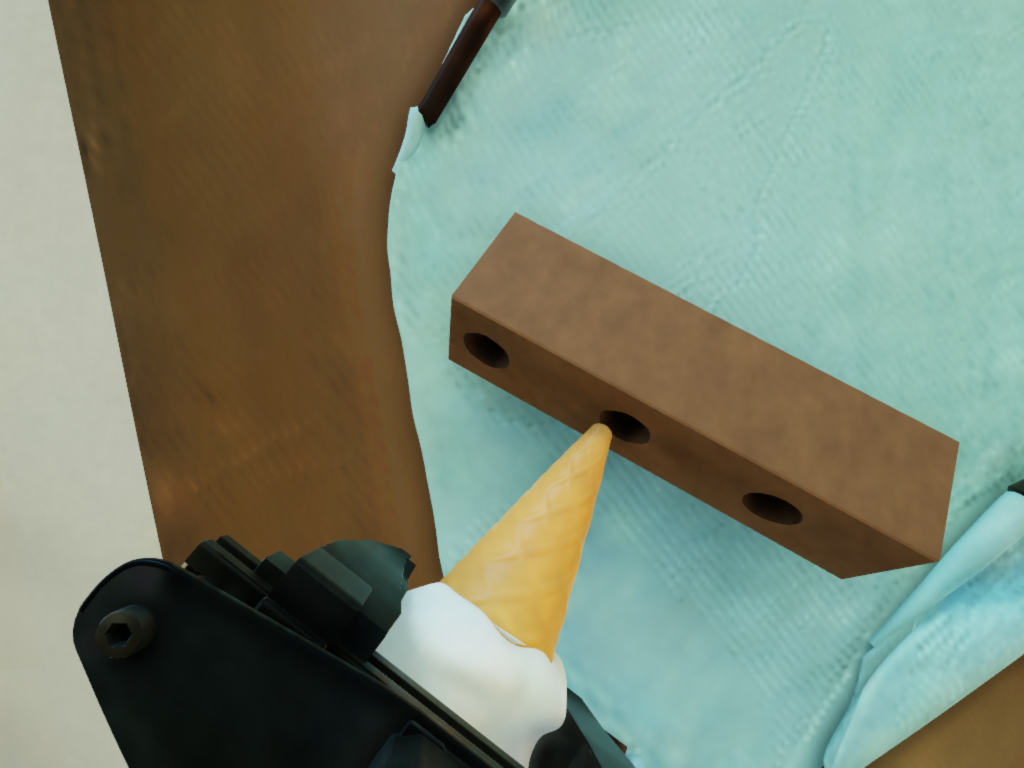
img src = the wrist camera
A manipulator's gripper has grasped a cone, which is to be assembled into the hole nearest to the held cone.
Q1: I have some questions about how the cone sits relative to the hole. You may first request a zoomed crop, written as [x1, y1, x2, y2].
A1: [430, 360, 700, 630]
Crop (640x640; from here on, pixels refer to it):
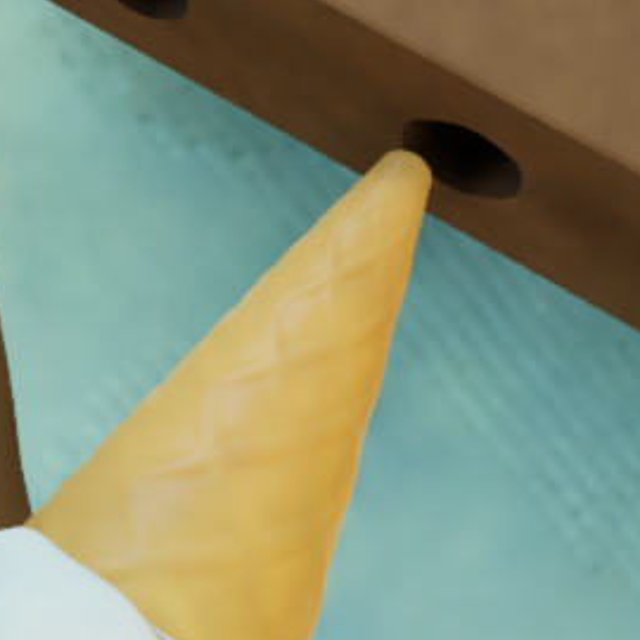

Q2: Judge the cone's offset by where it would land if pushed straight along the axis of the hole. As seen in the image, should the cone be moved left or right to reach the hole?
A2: Right

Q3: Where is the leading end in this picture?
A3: (414, 156)

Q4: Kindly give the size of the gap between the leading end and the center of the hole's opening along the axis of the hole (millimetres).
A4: 4 mm

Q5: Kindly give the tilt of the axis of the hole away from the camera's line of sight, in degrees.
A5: 63°

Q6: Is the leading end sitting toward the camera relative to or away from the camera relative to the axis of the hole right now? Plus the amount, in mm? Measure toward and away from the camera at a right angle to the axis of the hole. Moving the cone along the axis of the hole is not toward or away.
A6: toward, 3 mm

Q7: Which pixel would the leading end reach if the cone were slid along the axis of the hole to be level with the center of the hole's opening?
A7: (427, 130)

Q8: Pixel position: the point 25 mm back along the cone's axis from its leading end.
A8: (299, 358)

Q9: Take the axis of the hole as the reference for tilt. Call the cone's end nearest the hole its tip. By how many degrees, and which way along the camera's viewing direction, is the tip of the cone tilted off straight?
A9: 4° toward the camera

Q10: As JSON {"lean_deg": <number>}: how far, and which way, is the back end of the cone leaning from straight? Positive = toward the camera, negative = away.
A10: {"lean_deg": -4}

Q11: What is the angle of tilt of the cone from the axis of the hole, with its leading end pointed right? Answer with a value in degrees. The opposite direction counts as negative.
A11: 2

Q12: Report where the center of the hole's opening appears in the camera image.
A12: (460, 159)
